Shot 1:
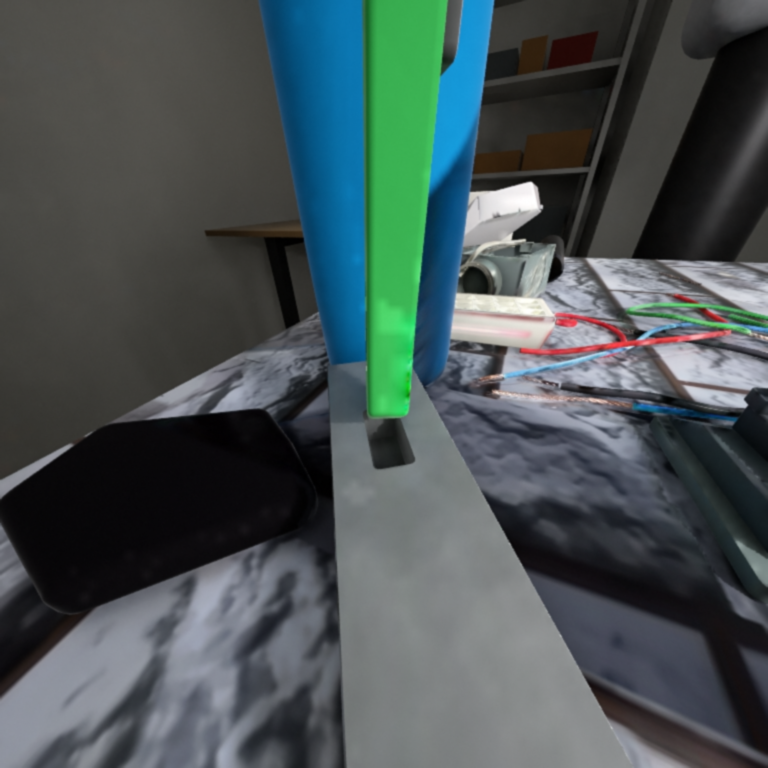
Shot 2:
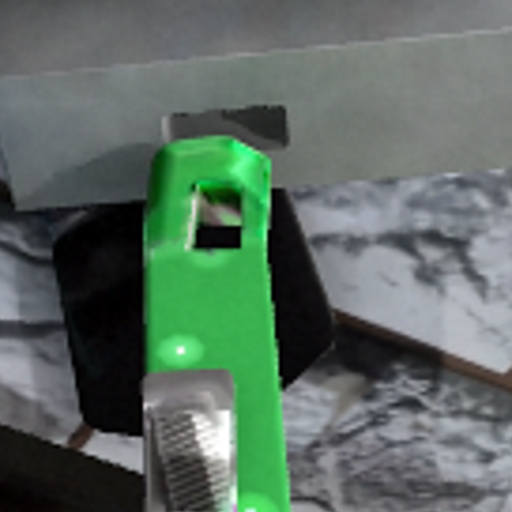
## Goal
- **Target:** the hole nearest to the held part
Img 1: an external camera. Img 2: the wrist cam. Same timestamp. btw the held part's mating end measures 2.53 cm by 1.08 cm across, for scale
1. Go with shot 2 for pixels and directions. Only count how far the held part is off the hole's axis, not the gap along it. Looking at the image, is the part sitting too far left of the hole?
Yes
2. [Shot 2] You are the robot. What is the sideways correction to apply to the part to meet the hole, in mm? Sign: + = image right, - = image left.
+3.8 mm
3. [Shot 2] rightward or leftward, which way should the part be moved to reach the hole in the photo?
rightward
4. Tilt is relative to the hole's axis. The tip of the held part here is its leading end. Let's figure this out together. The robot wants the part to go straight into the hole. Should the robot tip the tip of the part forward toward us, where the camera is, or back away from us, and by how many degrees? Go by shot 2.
Forward toward us, 3 degrees.
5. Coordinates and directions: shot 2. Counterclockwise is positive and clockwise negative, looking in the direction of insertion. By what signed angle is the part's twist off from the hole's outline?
-6°
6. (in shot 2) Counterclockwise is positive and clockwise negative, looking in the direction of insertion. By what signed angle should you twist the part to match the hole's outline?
+6°
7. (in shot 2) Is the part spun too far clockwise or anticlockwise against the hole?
clockwise
